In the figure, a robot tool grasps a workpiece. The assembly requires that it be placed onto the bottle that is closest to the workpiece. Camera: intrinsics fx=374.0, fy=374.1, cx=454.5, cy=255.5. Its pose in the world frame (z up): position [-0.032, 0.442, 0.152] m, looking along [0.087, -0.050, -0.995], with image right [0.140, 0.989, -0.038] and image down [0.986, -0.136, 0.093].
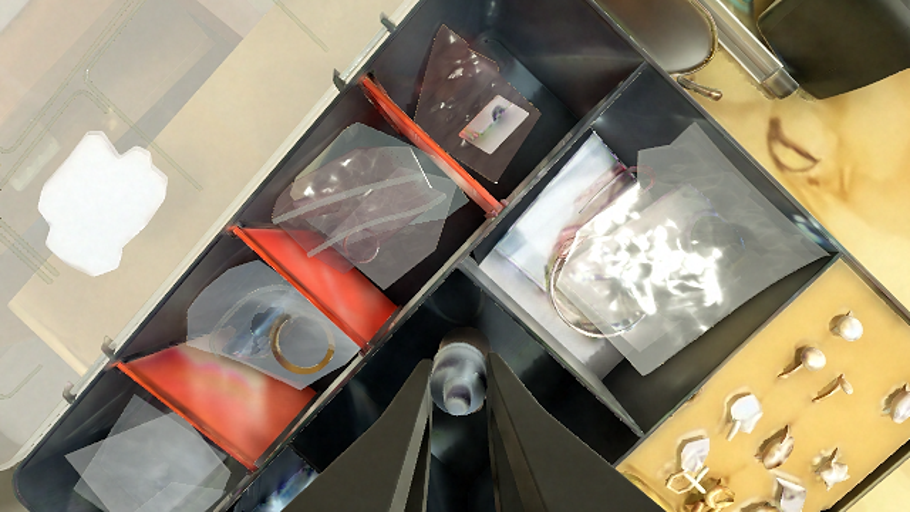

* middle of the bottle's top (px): (465, 395)
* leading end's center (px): (460, 369)
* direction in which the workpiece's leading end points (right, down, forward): [0.04, -0.09, 1.00]
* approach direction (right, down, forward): [0.04, -0.09, 0.99]
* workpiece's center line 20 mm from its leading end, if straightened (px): (458, 401)
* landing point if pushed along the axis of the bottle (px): (460, 365)

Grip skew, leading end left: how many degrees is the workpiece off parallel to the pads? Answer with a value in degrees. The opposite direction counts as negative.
-2

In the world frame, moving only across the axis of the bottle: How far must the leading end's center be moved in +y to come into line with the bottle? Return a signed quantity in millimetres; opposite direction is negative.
+0.2

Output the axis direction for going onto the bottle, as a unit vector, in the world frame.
[0.00, 0.00, -1.00]

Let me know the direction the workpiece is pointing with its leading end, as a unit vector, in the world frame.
[0.00, 0.00, -1.00]

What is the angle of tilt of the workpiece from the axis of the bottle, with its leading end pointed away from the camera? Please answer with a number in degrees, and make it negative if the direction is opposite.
0

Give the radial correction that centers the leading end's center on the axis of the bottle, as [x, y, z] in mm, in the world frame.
[9.4, 0.2, 0.0]

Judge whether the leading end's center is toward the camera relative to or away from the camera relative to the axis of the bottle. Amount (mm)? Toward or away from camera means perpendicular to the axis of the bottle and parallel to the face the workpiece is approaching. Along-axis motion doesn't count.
toward, 9.2 mm

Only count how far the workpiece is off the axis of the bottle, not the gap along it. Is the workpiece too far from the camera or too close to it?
Too close to the camera, by 9.2 mm.

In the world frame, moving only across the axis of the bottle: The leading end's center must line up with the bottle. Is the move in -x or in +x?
+x
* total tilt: 0°
